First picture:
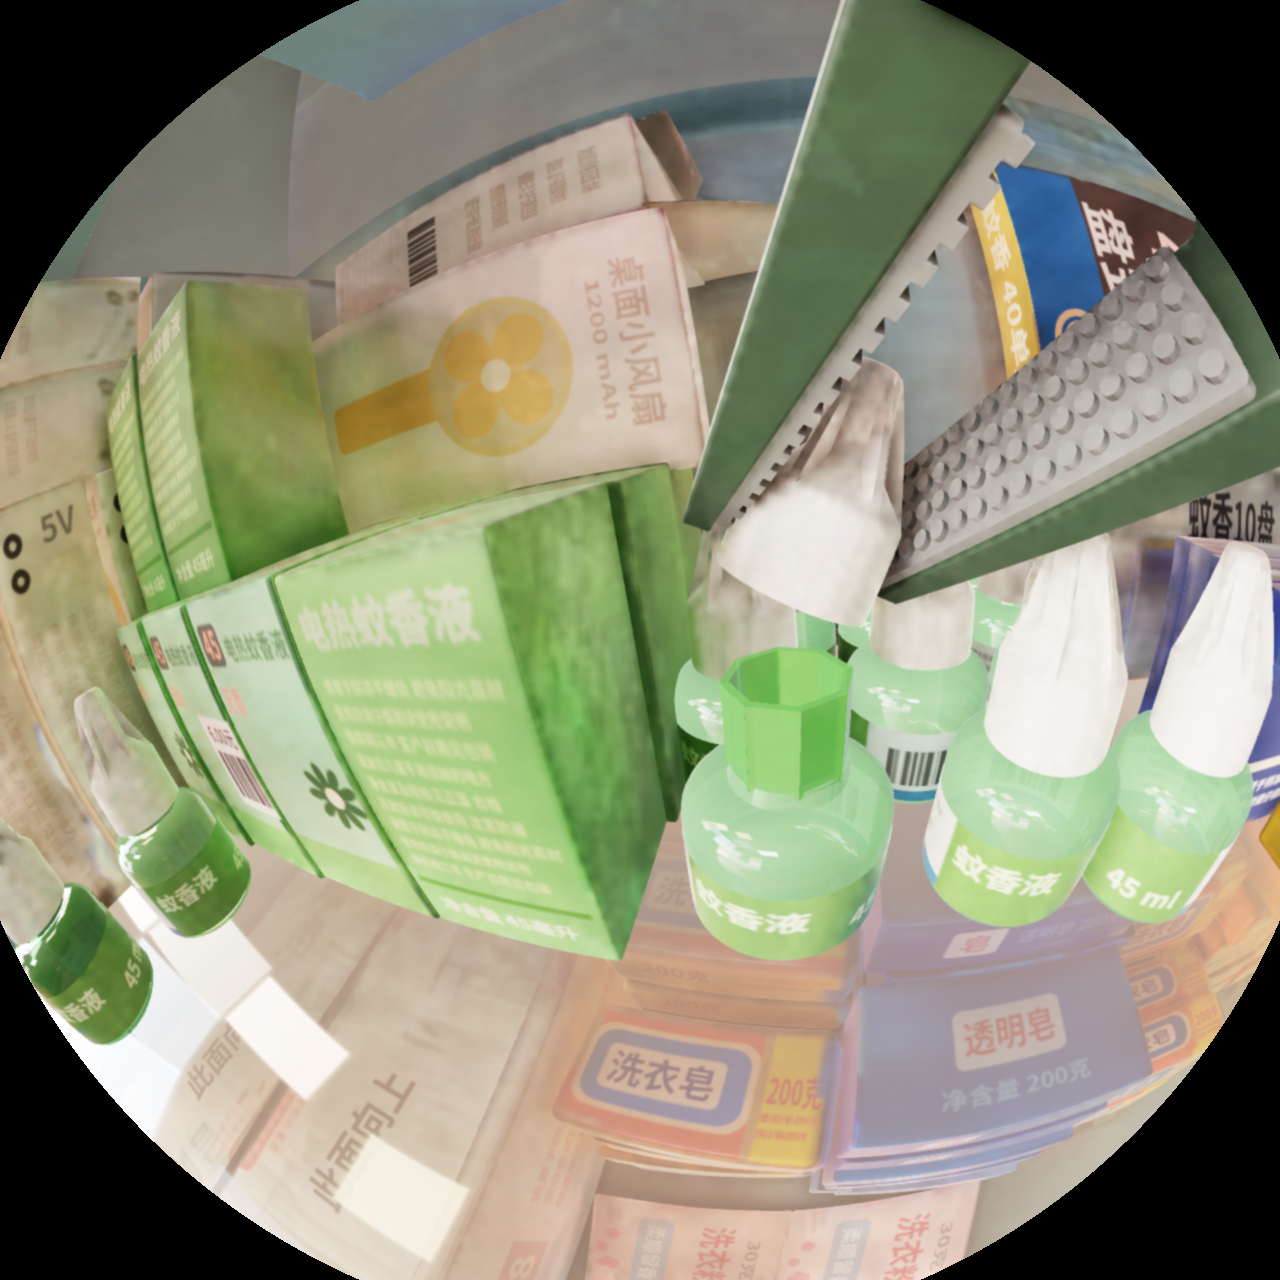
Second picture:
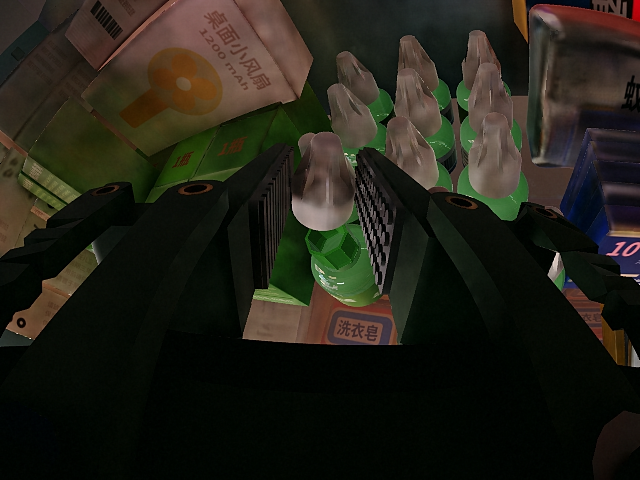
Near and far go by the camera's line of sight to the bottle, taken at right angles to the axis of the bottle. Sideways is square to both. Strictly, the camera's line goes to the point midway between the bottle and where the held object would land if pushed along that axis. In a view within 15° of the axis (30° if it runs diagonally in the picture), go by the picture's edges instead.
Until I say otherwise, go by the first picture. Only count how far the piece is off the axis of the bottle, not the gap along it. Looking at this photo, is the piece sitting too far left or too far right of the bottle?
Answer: It's sitting too far right.

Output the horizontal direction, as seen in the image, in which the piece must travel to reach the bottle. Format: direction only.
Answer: left

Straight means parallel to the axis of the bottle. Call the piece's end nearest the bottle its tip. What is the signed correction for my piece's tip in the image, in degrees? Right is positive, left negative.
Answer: 26°

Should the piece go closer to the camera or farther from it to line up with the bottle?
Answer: Closer

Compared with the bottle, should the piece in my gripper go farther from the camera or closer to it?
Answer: It should go closer to the camera.

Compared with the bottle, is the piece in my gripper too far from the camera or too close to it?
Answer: It's too far from the camera.
